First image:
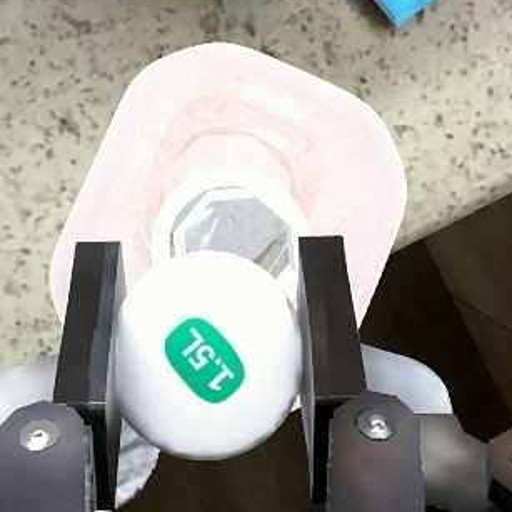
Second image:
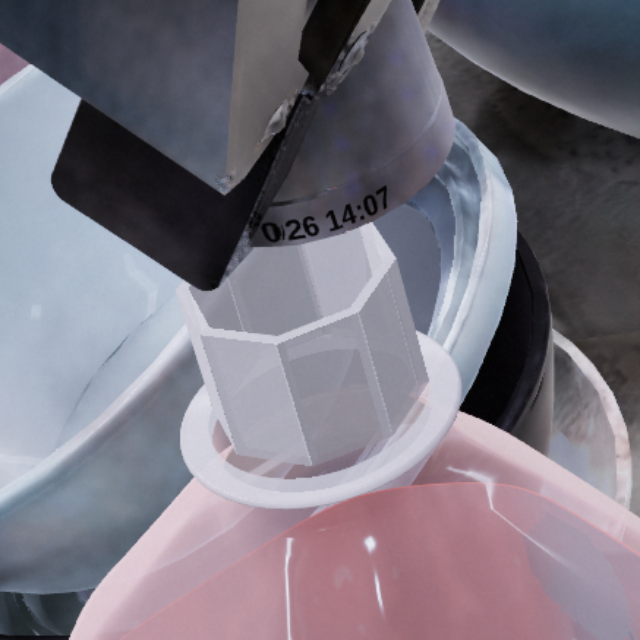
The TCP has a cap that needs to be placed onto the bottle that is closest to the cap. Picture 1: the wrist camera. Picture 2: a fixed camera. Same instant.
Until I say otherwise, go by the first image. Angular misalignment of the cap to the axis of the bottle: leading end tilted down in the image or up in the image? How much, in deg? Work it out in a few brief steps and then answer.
Leading end at (208, 343)
20 mm back along its center line: (205, 361)
If it were straight, that would be at (206, 366)
The difference has a component of 5.0 px up in the image
At about 6.71 px/mm, that's 5.0 / 6.71 = 0.7 mm
Its tail end leans asin(0.7 / 20) = 2° that way, so its leading end points down in the image
Answer: 2° down
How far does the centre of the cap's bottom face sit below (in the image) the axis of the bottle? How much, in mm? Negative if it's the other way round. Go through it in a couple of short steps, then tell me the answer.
Leading end at (208, 343), bottle at (238, 253)
Gap along the axis ≈ 22.1 mm
Pushed straight on, it lands at (209, 323)
Its miss has a component of 70.0 px down in the image
Scale that way ≈ 5.3 px/mm
Offset = 70.0 / 5.3 = 13.2 mm
Answer: 13.2
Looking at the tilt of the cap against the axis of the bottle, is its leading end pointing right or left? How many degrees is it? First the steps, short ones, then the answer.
Leading end at (208, 343)
20 mm back along its center line: (205, 361)
If it were straight, that would be at (206, 366)
The difference has a component of 1.0 px left
At about 6.66 px/mm, that's 1.0 / 6.66 = 0.2 mm
Its tail end leans asin(0.2 / 20) = 1° that way, so its leading end points right
Answer: 1° right
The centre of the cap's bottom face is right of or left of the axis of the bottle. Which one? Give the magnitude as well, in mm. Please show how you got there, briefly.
Leading end at (208, 343), bottle at (238, 253)
Gap along the axis ≈ 22.1 mm
Pushed straight on, it lands at (209, 323)
Its miss has a component of 28.7 px left
Scale that way ≈ 5.27 px/mm
Offset = 28.7 / 5.27 = 5.4 mm
Answer: 5.4 mm left
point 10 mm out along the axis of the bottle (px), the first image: (239, 258)
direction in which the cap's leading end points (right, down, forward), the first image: [-0.04, 0.08, 1.00]
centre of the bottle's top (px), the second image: (284, 274)
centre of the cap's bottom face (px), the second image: (313, 161)
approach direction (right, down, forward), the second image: [0.22, 0.82, 0.53]
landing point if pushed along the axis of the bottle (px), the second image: (358, 321)
